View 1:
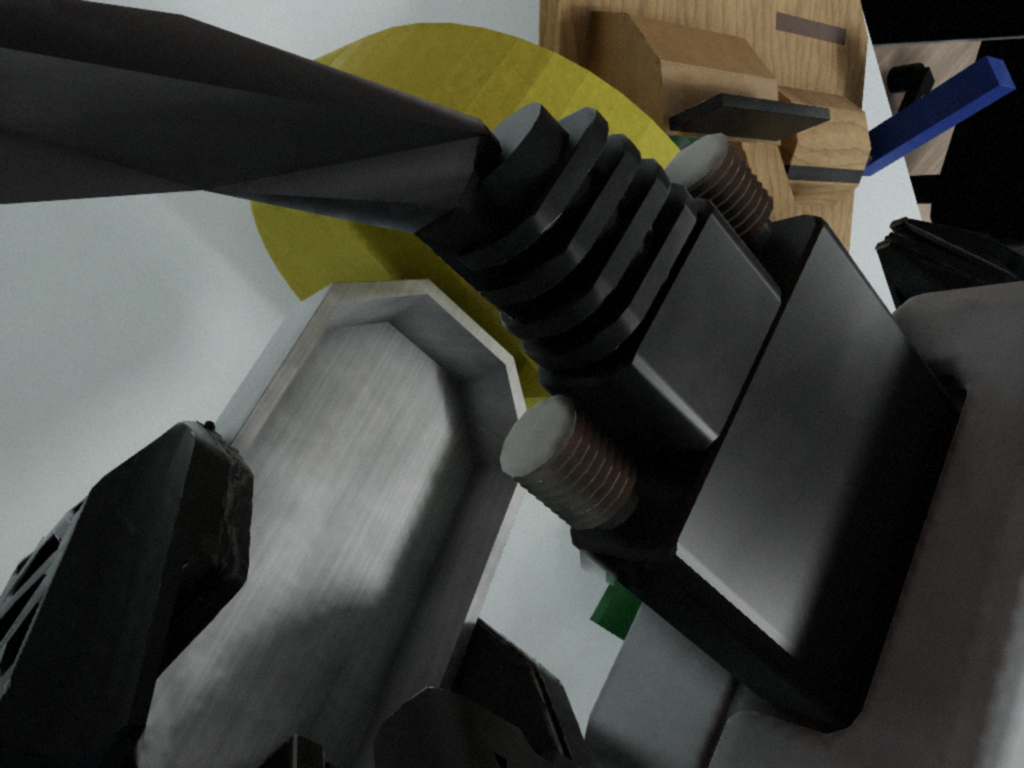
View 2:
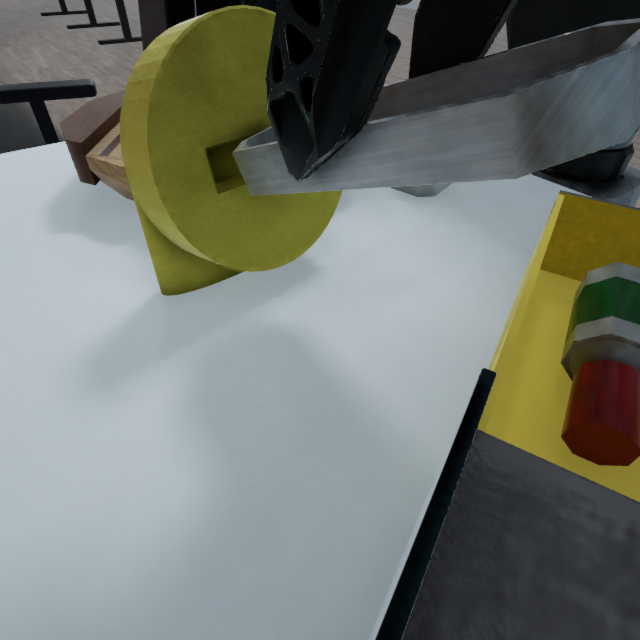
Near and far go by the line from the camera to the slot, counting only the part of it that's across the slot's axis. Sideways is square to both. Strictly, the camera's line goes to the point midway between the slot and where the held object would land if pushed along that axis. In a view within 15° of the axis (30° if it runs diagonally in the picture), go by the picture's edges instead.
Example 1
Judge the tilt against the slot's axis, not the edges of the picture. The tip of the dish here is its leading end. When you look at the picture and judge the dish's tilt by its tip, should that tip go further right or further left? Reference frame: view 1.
The tip should go further right.
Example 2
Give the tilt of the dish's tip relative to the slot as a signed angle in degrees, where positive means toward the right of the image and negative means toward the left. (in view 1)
-4°
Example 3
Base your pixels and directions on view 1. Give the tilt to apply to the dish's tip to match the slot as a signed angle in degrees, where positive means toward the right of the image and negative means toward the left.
+4°
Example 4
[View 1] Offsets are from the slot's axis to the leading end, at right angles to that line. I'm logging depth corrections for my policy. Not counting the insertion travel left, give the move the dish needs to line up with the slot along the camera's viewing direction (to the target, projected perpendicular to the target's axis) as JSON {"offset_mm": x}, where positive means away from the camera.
{"offset_mm": 2.6}
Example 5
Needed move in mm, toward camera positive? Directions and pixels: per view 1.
-2.6 mm
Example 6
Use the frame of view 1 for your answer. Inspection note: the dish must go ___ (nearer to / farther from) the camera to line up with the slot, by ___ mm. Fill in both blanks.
Farther from, 2.6 mm
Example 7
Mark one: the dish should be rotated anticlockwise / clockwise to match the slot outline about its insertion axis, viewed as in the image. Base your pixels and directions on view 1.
clockwise
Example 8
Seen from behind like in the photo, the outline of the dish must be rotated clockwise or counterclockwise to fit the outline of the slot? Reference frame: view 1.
clockwise
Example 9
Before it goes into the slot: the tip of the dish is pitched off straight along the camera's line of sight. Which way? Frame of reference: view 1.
Away from the lens
